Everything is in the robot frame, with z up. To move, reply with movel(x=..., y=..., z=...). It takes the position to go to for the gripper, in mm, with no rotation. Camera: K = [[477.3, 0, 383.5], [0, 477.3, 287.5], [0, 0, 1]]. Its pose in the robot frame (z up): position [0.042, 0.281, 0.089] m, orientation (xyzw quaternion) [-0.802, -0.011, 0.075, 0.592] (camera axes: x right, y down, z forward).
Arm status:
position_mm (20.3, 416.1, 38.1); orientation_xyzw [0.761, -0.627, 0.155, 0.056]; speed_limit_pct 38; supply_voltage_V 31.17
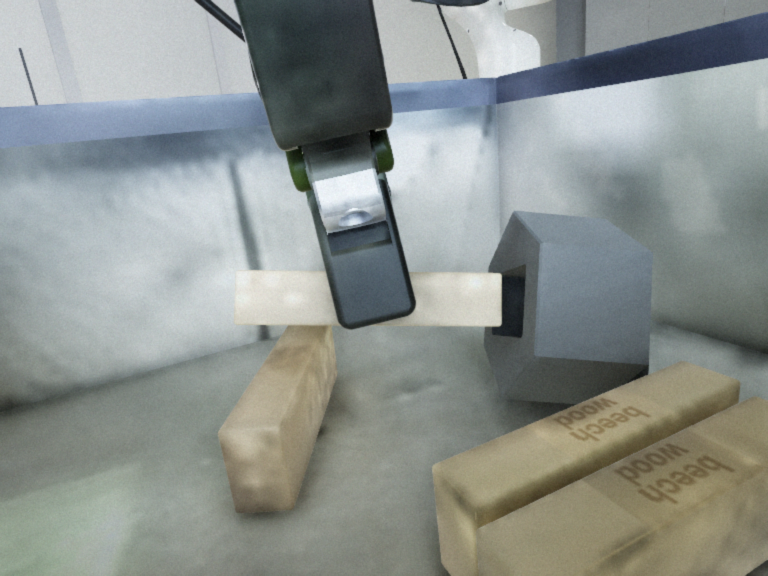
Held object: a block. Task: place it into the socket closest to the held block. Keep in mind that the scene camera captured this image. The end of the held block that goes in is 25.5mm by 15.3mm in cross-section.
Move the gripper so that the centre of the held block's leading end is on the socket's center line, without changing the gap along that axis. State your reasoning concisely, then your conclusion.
Now at (20.3, 416.1, 38.1)
Move by (-0.1, 0.1, -0.5)
x: 20.3 - 0.1 = 20.2
y: 416.1 + 0.1 = 416.2
z: 38.1 - 0.5 = 37.6
Answer: movel(x=20.2, y=416.2, z=37.6)
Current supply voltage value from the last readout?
31.17 V
